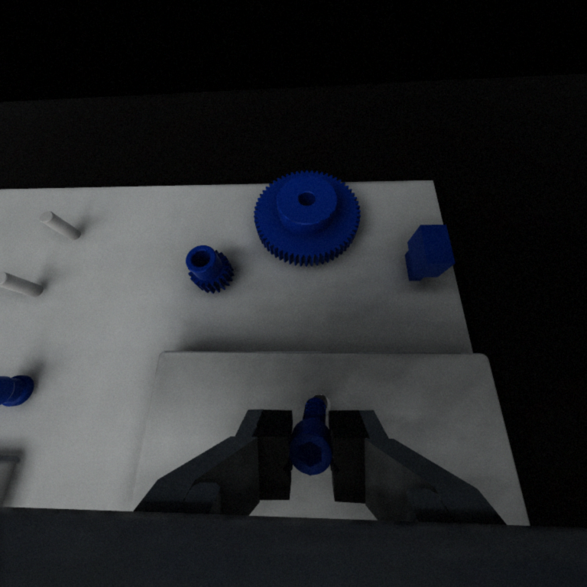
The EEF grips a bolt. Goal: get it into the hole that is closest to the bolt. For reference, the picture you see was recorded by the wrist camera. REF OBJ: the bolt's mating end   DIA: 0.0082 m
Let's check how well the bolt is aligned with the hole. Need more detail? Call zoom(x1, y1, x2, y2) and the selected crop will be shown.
zoom(260, 360, 360, 460)
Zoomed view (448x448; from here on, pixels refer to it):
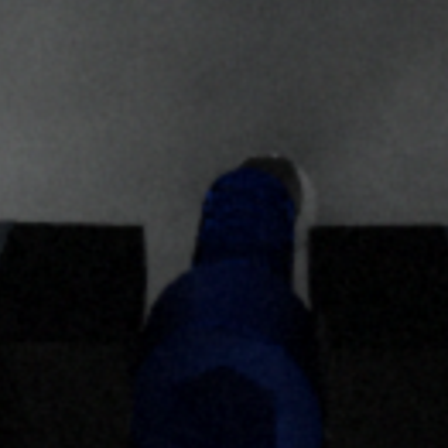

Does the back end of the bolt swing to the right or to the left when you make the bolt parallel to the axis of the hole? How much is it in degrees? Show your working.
Leading end at (249, 209)
20 mm back along its center line: (232, 346)
If it were straight, that would be at (261, 235)
The difference has a component of 30.7 px to the left
At about 13.83 px/mm, that's 30.7 / 13.83 = 2.2 mm
Its back end leans asin(2.2 / 20) = 6° that way, so its leading end points to the right
=> right, 6°

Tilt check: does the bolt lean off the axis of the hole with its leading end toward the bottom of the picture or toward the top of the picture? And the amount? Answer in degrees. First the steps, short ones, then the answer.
Leading end at (249, 209)
20 mm back along its center line: (232, 346)
If it were straight, that would be at (261, 235)
The difference has a component of 114.2 px toward the bottom of the picture
At about 15.5 px/mm, that's 114.2 / 15.5 = 7.4 mm
Its back end leans asin(7.4 / 20) = 22° that way, so its leading end points toward the top of the picture
=> up, 22°
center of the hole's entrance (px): (269, 206)
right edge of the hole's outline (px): (316, 206)
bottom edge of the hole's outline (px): (270, 259)
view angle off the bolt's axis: 27°
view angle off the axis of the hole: 6°

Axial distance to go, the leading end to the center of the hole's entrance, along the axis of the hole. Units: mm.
Can't tell exactly from nearly end-on: about 0 to 9 mm. A look from the side would settle it.
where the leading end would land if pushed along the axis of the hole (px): (246, 203)
